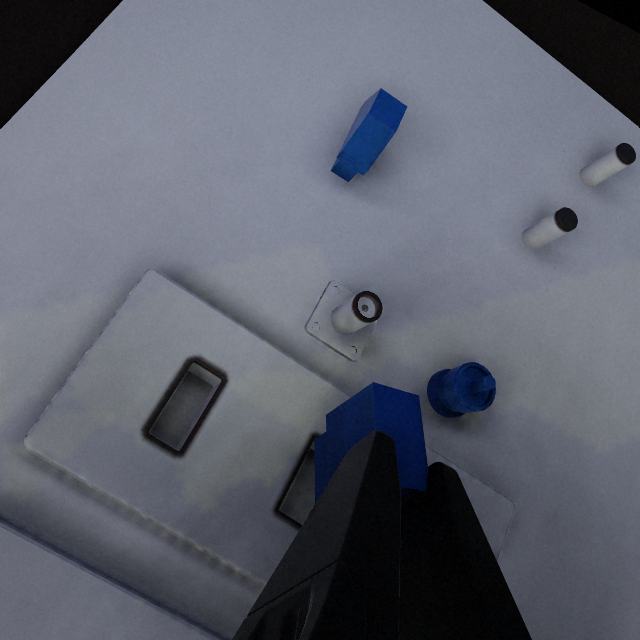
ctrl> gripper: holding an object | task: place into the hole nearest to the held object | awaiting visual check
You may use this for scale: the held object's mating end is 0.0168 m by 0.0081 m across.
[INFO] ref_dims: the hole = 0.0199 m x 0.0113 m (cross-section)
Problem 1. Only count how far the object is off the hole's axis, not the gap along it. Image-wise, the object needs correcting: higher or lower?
Lower

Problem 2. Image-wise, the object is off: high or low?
High

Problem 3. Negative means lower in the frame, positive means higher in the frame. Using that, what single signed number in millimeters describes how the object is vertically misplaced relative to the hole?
+1.4 mm

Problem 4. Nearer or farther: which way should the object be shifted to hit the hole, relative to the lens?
Farther

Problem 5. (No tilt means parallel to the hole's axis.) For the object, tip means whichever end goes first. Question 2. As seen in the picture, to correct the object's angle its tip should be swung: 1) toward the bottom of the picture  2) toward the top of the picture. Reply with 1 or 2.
2

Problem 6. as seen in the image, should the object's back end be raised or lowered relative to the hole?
it should be lowered.

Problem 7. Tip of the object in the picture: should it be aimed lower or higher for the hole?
higher

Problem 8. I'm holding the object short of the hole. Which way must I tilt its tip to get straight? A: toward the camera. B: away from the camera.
B

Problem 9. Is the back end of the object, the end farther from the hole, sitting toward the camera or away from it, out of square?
Away from it

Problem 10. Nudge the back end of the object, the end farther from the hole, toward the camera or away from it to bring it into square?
Toward the camera

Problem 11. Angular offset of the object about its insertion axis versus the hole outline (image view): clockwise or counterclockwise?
counterclockwise

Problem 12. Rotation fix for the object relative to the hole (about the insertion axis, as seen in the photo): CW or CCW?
CW

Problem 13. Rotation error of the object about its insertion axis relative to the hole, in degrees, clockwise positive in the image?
-21
